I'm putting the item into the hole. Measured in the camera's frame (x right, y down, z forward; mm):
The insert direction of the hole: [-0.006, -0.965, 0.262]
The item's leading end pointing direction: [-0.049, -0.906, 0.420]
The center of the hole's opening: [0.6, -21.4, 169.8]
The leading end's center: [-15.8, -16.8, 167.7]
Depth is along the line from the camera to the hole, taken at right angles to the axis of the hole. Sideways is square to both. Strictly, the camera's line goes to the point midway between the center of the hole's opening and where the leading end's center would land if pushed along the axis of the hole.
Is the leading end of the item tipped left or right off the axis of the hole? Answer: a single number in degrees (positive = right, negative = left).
-2
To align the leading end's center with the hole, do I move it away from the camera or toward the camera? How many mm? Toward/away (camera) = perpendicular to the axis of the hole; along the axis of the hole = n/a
0 mm
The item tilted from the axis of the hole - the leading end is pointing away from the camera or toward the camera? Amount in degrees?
10° away
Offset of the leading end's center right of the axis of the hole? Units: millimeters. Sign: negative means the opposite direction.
-16
